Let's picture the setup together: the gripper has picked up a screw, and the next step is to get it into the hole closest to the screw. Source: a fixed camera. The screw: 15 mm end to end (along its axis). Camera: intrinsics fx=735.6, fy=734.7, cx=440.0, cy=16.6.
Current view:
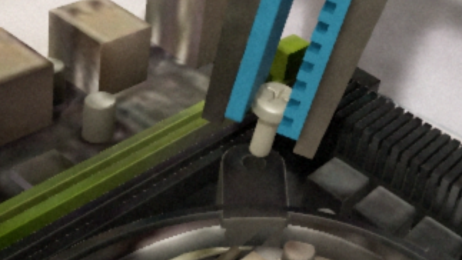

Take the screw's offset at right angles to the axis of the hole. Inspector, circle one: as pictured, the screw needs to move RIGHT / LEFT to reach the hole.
Left
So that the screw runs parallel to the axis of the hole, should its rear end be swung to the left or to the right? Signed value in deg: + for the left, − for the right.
5
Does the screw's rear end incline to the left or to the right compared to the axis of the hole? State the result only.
right
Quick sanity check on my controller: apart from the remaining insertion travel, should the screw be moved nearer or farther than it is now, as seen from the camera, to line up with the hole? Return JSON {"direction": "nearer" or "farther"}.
{"direction": "nearer"}
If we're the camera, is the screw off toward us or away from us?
away from us
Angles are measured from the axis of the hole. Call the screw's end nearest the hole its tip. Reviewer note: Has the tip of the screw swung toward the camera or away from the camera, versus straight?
The tip has swung 8° away from the camera.
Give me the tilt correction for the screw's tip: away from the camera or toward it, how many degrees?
Toward the camera, 8°
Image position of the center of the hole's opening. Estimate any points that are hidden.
(253, 161)
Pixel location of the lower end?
(259, 150)
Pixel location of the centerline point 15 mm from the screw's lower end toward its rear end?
(277, 96)
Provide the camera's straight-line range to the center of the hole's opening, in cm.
14.8 cm
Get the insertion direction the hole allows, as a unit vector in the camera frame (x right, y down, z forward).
[-0.25, 0.86, 0.45]
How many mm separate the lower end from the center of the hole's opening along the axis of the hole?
1.5 mm
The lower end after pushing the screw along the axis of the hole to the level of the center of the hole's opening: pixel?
(258, 156)
